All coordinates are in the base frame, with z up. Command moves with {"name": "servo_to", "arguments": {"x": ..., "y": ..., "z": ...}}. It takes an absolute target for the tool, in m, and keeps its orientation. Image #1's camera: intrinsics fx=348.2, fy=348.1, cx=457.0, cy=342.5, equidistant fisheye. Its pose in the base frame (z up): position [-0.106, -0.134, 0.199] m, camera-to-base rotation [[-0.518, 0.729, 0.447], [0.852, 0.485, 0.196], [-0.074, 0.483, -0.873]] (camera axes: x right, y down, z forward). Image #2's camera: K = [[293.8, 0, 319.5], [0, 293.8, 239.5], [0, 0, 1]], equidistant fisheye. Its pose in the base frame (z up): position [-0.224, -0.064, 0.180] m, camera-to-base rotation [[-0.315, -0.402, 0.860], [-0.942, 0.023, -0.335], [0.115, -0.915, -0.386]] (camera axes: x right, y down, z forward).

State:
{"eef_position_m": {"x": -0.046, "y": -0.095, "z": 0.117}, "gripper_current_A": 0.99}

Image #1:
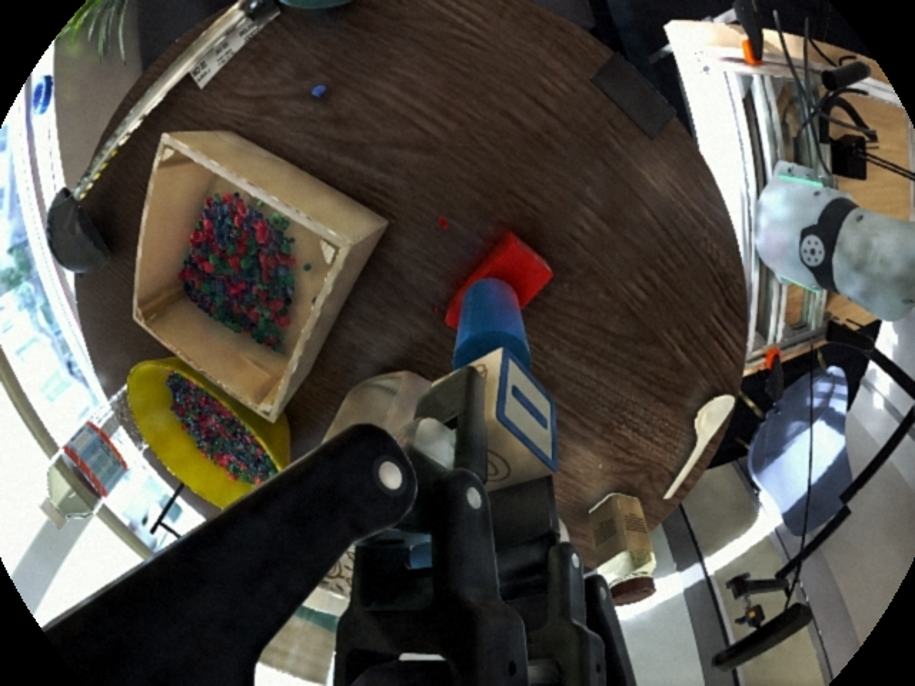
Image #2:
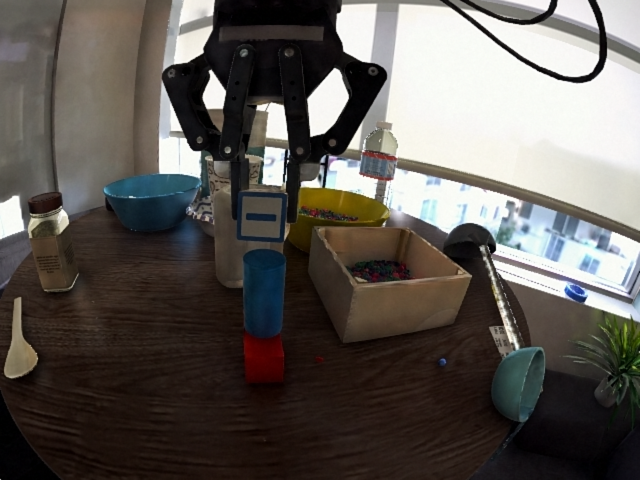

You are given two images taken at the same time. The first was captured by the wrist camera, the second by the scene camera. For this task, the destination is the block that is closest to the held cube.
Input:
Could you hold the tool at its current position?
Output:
{"name": "servo_to", "arguments": {"x": -0.046, "y": -0.095, "z": 0.117}}
